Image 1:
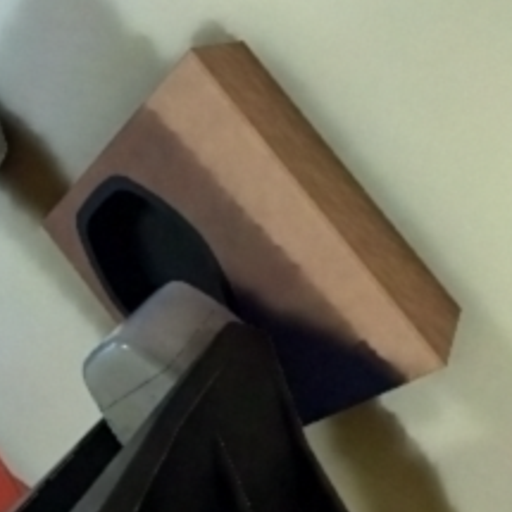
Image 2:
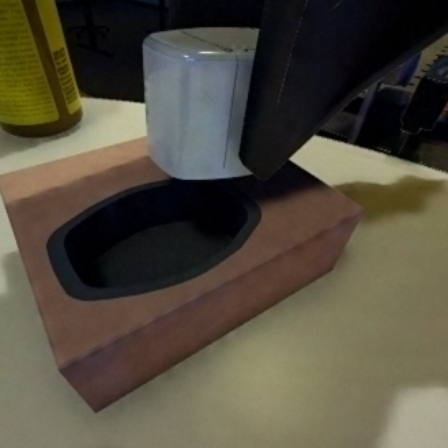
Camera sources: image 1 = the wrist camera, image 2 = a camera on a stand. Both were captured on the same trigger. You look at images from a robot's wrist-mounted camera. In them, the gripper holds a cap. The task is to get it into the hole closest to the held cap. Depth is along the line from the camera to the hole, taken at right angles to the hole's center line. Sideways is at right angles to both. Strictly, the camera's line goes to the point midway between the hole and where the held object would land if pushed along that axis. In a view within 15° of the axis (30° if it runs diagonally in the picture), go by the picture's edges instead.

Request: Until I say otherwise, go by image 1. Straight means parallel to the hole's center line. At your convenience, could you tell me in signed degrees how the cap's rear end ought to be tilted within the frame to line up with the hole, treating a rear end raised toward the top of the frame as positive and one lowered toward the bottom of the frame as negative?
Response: +4°

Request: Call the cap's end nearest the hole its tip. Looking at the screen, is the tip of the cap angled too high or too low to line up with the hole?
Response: Too high

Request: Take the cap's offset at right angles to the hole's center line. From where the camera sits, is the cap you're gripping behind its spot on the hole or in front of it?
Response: In front

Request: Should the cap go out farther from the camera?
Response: Yes

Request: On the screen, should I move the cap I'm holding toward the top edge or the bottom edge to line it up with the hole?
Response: top

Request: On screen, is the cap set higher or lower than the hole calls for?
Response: lower

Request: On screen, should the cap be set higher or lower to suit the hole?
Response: higher
